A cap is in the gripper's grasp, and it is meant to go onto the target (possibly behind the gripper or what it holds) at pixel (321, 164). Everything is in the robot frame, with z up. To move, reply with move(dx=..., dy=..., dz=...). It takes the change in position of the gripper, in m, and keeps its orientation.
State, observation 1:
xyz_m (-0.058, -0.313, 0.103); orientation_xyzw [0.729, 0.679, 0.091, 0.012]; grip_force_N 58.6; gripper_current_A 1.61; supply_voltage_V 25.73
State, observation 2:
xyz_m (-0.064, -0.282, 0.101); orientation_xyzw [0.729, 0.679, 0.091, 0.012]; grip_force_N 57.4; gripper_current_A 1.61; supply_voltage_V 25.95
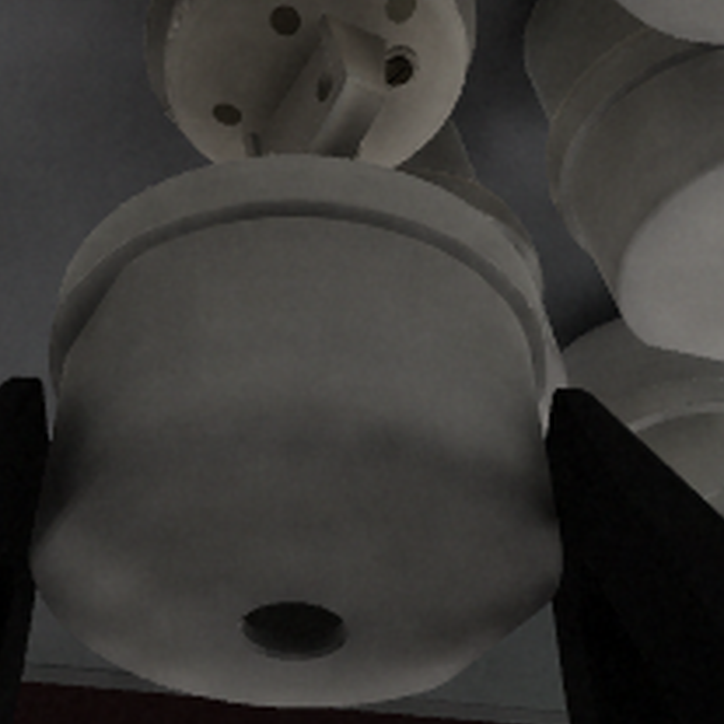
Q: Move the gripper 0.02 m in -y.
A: move(dx=0.000, dy=-0.020, dz=0.000)
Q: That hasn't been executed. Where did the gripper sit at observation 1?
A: (-0.058, -0.313, 0.103)
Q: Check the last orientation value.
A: [0.729, 0.679, 0.091, 0.012]
